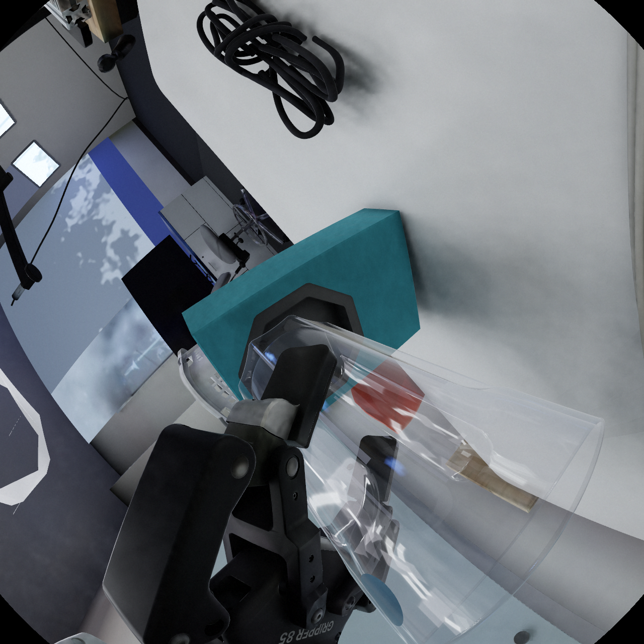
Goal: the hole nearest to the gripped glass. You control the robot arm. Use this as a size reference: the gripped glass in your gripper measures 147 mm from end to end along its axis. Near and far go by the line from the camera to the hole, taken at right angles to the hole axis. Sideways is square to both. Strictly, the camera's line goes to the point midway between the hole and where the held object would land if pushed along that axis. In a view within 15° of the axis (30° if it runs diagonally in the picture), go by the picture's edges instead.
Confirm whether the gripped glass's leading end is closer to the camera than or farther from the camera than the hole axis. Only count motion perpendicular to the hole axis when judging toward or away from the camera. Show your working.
Leading end at (292, 369), hole at (308, 355)
Gap along the axis ≈ 3.1 mm
Pushed straight in, it lands at (290, 367)
Its miss has a component of 5.6 px closer to the camera
Scale that way ≈ 1.24 px/mm
Offset = 5.6 / 1.24 = 4.5 mm
Final answer: Closer

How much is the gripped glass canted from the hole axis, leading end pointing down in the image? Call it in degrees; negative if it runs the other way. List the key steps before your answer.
Leading end at (292, 369)
50 mm back along its center line: (343, 413)
If it were straight, that would be at (343, 416)
The difference has a component of 2.1 px up in the image
At about 2.1 px/mm, that's 2.1 / 2.1 = 1.0 mm
Its back end leans asin(1.0 / 50) = 1° that way, so its leading end points down in the image
Final answer: 1

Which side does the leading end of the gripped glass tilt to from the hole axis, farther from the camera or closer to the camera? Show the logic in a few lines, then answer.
Leading end at (292, 369)
50 mm back along its center line: (343, 413)
If it were straight, that would be at (343, 416)
The difference has a component of 1.7 px closer to the camera
At about 1.22 px/mm, that's 1.7 / 1.22 = 1.4 mm
Its back end leans asin(1.4 / 50) = 2° that way, so its leading end points farther from the camera
Final answer: Farther
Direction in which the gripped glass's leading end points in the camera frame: [-0.55, -0.29, 0.78]
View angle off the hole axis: 42°
